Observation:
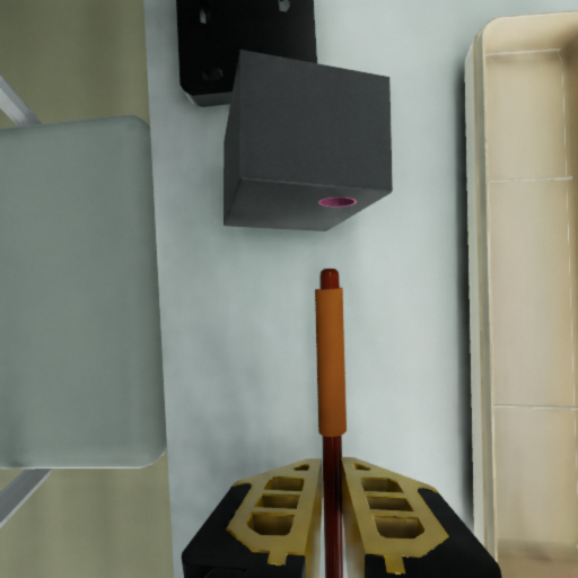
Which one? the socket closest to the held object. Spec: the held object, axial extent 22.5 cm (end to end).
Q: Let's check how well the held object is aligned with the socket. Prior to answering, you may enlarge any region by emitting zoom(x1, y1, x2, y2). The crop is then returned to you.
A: zoom(190, 120, 450, 380)
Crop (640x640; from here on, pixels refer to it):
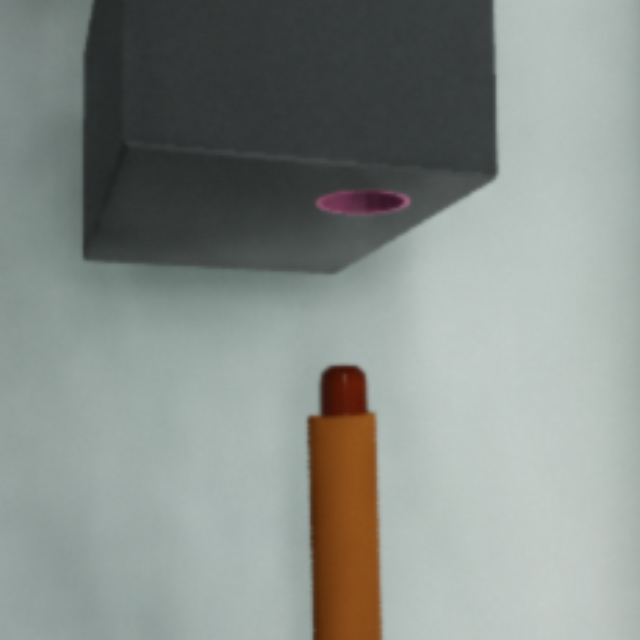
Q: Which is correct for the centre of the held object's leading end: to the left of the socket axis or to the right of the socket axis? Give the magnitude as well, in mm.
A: 3 mm left
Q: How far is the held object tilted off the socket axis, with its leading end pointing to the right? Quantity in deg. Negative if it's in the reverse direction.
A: 0
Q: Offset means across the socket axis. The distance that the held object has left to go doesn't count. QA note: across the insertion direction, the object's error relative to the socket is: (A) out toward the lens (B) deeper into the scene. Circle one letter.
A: B
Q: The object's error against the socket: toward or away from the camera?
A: Away
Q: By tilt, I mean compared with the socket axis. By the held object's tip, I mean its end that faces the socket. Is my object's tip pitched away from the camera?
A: No.
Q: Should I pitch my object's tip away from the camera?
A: Yes.
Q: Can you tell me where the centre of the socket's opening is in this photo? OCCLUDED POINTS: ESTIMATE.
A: (362, 202)
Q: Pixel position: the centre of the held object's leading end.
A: (342, 365)
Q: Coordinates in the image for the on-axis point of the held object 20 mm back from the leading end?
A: (344, 498)
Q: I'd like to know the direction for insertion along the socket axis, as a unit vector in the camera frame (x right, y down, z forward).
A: [-0.01, -1.00, 0.06]
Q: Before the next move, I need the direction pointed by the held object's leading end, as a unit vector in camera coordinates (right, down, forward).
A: [-0.02, -1.00, 0.00]
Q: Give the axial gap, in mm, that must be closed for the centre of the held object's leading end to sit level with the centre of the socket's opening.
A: 23 mm
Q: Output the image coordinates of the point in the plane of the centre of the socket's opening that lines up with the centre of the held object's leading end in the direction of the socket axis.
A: (340, 210)
